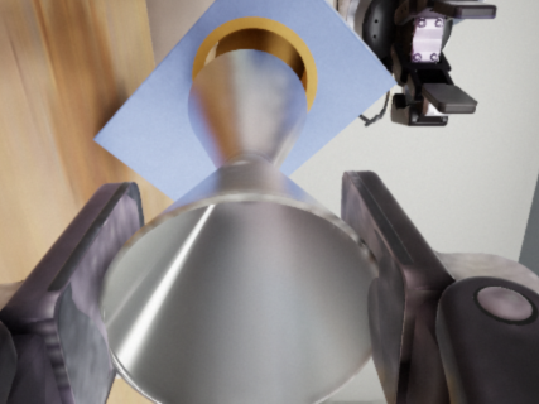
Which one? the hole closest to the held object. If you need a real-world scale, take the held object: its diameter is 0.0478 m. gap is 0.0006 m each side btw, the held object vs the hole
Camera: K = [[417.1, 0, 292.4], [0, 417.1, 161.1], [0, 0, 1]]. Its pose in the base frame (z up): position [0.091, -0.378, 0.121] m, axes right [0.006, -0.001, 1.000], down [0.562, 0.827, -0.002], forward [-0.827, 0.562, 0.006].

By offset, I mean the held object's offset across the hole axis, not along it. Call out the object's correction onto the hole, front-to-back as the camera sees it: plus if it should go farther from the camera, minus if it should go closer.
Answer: -2.0 mm
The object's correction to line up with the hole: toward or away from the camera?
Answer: Toward
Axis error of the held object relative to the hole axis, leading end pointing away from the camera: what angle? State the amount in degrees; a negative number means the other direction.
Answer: 6
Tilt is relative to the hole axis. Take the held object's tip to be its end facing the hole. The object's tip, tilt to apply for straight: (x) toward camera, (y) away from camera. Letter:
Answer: x
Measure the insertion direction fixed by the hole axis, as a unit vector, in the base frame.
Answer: [-0.99, 0.12, 0.00]
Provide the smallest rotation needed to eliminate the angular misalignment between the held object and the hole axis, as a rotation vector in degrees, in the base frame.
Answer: [1, 5, 5]
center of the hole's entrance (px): [255, 82]
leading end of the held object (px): [248, 110]
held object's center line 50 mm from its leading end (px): [248, 155]
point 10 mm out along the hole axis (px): [253, 88]
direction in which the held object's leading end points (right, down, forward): [-0.10, -0.38, 0.92]
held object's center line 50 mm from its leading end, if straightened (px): [233, 169]
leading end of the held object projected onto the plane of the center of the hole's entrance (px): [254, 86]
